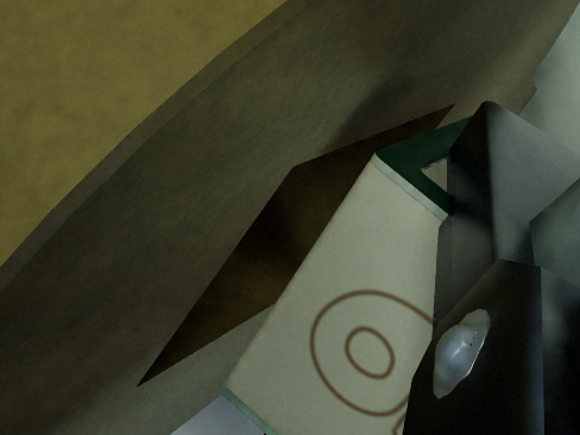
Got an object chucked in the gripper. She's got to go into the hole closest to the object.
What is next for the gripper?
Swing the object's tail end 6 deg to the left, pivoting on its leading end. Twist it 7 deg anticlockwise, as seen from its tail end. Shift the object 4 mm to the left and 3 mm further from the camera. Then push it straight in.
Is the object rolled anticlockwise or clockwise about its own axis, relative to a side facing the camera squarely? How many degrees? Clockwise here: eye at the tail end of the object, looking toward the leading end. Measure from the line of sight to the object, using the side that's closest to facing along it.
27 deg anticlockwise
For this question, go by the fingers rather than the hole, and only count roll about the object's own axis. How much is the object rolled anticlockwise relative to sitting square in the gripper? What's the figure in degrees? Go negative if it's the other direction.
-1
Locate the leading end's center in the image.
(358, 238)
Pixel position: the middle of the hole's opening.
(306, 236)
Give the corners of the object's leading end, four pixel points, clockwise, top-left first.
(372, 151), (477, 112), (349, 296), (215, 390)
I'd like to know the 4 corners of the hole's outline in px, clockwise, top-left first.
(292, 166), (456, 102), (314, 279), (134, 388)
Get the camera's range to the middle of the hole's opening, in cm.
9.8 cm
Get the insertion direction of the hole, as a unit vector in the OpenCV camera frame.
[-0.70, -0.70, 0.17]
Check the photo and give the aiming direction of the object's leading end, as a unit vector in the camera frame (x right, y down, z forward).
[-0.77, -0.62, 0.18]
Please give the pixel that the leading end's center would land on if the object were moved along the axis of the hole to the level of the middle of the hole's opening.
(327, 207)
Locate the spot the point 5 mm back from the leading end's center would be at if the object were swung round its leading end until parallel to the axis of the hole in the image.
(390, 272)
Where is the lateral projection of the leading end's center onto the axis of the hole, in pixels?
(336, 267)
